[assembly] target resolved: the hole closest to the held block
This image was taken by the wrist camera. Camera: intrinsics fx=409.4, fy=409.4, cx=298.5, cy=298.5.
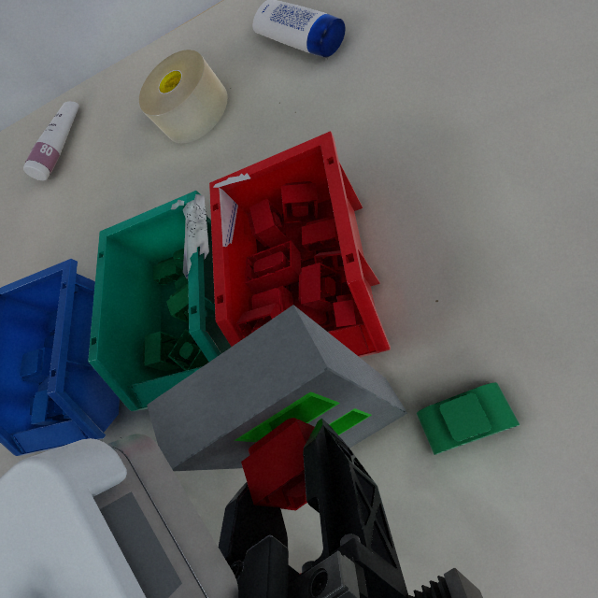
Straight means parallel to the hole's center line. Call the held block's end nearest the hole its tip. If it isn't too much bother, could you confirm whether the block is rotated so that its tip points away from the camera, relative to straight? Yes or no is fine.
Yes

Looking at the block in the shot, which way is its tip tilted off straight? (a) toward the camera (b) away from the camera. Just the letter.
b

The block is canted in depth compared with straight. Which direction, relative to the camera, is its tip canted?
Away from the camera

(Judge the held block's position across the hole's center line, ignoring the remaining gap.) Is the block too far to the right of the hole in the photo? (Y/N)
N

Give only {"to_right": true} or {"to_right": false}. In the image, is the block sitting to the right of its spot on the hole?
{"to_right": false}

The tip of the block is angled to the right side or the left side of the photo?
It is angled to the right side.

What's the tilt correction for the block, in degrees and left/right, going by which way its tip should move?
2.0° left

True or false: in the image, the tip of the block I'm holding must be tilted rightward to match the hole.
False

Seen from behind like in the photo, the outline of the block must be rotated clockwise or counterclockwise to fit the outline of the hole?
clockwise

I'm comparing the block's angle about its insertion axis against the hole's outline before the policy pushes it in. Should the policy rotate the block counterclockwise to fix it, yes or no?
No.

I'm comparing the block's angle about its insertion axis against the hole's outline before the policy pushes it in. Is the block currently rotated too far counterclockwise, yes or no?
Yes.

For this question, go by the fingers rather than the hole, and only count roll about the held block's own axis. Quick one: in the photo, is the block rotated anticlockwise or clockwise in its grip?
It's rotated clockwise in its grip.

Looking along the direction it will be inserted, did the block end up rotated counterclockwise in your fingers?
No
